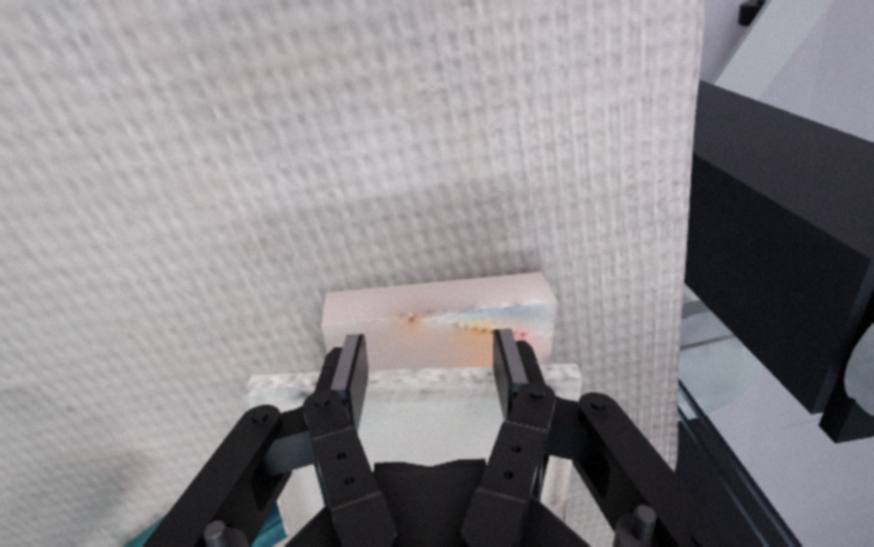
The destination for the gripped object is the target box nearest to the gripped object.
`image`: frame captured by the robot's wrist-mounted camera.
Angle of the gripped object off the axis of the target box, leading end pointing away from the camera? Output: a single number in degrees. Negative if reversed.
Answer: 1.7

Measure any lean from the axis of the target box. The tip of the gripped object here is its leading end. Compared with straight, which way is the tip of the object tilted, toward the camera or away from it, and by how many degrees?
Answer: Away from the camera, 1.7°

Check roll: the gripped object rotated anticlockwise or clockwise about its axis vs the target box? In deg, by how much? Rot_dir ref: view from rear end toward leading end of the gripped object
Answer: 1.2° clockwise

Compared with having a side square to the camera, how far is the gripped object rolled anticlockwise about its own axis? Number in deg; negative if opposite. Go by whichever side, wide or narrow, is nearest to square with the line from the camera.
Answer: 2.4

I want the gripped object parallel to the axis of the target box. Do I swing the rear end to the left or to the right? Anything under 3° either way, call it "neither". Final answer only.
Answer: Right

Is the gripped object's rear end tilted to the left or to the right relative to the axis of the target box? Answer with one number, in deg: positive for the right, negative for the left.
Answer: -4.9

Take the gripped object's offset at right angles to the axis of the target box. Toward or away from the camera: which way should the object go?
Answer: Away from the camera

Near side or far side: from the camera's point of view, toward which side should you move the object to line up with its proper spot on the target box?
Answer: Far side

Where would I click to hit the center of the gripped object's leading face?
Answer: [422, 448]

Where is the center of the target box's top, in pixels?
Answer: [444, 380]

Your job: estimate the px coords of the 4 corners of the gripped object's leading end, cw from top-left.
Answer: [249, 371], [584, 362], [559, 510], [290, 518]

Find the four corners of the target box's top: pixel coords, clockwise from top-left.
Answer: [319, 323], [558, 301], [544, 427], [345, 449]

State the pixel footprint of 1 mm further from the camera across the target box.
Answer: 1.3

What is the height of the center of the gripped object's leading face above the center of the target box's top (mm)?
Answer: 46

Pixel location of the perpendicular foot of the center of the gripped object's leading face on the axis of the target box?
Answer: [455, 447]

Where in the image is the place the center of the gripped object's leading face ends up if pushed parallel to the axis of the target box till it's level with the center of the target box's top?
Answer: [415, 380]
